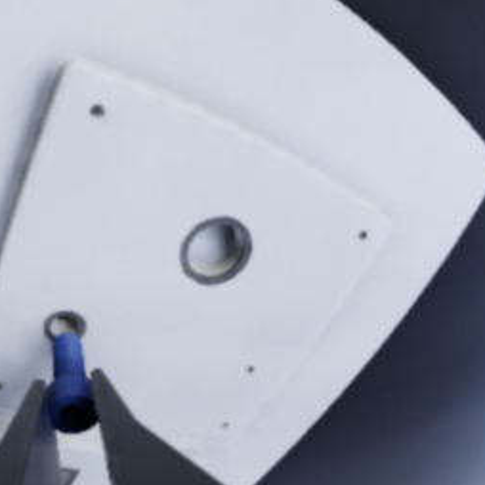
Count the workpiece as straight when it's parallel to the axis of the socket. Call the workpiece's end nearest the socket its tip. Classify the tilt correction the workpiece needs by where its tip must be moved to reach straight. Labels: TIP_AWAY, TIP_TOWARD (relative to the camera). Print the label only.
TIP_TOWARD
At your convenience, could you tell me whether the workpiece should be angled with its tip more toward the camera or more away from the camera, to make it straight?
Toward
